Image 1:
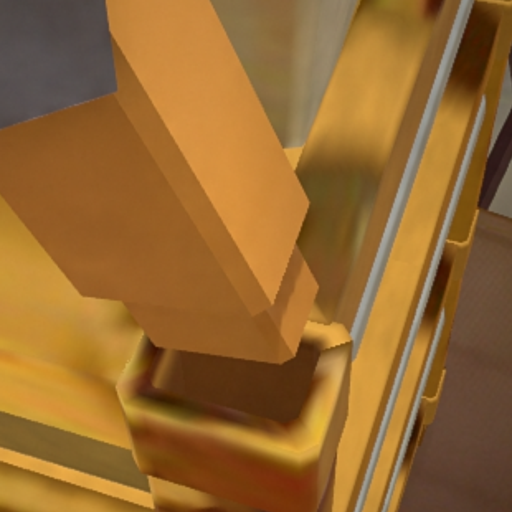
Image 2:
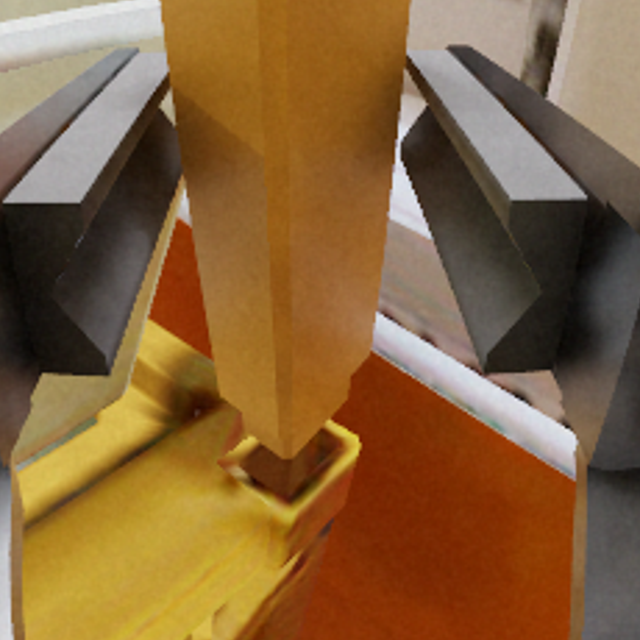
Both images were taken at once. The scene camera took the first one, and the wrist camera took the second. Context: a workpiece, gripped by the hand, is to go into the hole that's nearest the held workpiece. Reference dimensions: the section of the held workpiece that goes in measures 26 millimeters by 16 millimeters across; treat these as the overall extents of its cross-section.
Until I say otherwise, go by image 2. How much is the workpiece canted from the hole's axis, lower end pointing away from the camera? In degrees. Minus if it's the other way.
17
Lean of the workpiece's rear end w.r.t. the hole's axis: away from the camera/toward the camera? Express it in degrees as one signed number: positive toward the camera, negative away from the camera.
17
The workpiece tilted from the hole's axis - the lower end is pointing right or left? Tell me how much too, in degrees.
Right, 5 degrees
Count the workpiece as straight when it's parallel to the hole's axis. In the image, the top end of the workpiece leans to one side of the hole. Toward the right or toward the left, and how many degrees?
Toward the left, 5°
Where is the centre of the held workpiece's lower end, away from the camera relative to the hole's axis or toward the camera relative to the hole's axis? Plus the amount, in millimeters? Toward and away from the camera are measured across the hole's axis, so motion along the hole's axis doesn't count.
Away, 0.4 mm
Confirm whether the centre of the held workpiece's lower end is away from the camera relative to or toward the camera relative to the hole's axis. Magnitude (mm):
Away, 0.4 mm
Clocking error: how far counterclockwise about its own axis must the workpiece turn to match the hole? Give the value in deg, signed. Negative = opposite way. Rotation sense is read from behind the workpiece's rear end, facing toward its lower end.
1
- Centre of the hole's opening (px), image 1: [233, 363]
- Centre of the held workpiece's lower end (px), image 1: [232, 312]
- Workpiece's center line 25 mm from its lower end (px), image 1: [175, 223]
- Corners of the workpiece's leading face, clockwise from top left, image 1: [178, 264], [321, 278], [291, 365], [146, 345]
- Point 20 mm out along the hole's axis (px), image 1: [228, 300]
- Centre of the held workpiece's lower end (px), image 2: [296, 410]
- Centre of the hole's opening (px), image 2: [289, 453]
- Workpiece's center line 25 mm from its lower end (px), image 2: [296, 356]
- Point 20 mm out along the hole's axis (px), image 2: [298, 401]
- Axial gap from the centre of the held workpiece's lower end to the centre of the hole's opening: 16.3 mm
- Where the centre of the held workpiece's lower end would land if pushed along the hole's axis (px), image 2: [289, 451]
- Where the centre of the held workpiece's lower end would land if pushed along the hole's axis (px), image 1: [236, 363]
